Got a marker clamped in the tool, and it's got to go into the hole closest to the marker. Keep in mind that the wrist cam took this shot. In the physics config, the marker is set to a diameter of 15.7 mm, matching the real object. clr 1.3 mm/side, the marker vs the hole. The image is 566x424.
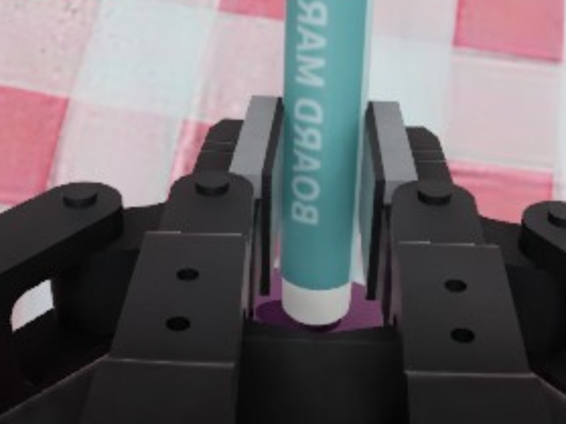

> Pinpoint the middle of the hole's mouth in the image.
[297, 315]
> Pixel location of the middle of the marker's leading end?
[315, 307]
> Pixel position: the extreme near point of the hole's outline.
[295, 332]
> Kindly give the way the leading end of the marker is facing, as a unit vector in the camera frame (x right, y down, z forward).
[-0.04, 0.94, 0.33]
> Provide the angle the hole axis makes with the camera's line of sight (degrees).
68 degrees
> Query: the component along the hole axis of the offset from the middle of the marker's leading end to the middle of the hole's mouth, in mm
3.4 mm
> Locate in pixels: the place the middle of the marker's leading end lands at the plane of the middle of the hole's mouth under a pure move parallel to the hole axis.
[313, 322]
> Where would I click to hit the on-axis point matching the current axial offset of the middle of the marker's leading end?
[299, 301]
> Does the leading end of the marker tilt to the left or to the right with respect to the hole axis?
Right
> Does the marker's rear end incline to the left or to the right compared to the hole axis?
Left
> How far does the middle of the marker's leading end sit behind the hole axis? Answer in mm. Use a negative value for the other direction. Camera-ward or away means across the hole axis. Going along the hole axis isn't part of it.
-2.6
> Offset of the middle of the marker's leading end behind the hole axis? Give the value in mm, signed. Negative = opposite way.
-2.6
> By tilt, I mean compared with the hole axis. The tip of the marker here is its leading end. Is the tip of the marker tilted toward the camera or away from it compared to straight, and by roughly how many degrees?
Away from the camera, 14°
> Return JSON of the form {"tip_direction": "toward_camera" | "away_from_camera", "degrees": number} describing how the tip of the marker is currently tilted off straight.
{"tip_direction": "away_from_camera", "degrees": 14}
